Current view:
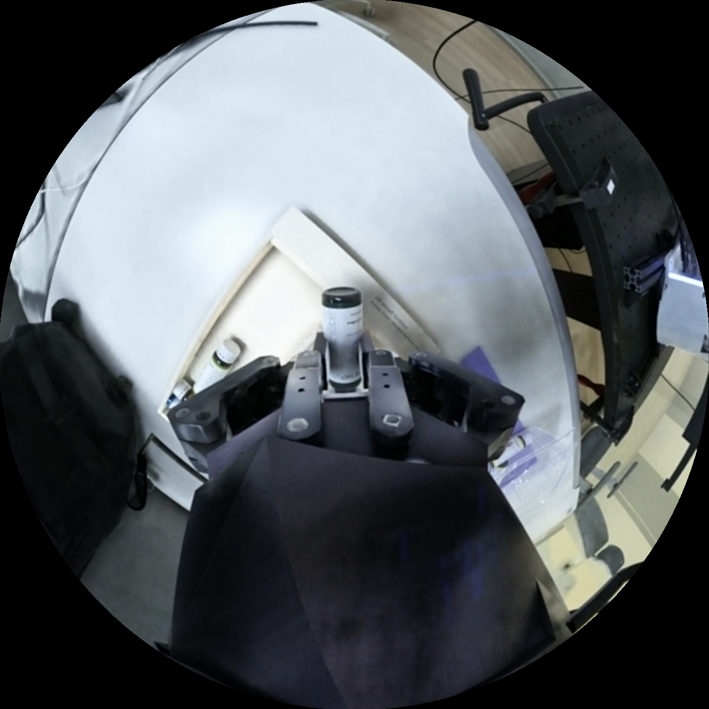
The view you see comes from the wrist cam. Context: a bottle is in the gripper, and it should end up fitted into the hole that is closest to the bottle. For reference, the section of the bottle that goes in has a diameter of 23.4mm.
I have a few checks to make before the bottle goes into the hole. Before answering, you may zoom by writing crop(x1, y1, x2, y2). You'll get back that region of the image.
crop(250, 280, 430, 460)
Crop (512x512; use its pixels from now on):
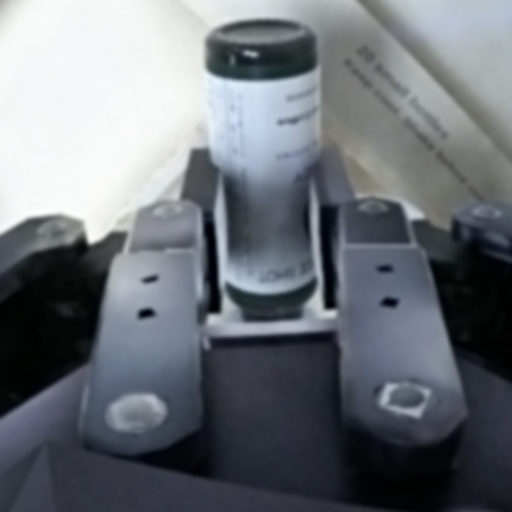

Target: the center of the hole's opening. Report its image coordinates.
[271, 323]

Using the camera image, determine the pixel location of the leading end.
[272, 310]

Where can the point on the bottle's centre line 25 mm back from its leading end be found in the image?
[268, 223]

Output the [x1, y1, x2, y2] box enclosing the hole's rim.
[223, 299, 319, 350]

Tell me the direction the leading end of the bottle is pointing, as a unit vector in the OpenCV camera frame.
[0.02, 0.87, 0.49]

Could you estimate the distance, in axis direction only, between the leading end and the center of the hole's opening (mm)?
3

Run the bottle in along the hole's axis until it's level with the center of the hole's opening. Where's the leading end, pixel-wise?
[272, 320]

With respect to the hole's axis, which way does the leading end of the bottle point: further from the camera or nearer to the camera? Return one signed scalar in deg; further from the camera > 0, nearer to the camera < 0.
7

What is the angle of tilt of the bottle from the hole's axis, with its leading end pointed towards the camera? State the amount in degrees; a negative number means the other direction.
-7

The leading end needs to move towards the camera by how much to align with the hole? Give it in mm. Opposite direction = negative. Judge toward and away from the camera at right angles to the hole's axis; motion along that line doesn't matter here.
2

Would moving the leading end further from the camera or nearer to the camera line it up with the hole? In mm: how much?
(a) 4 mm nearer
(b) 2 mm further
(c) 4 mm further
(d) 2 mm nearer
d
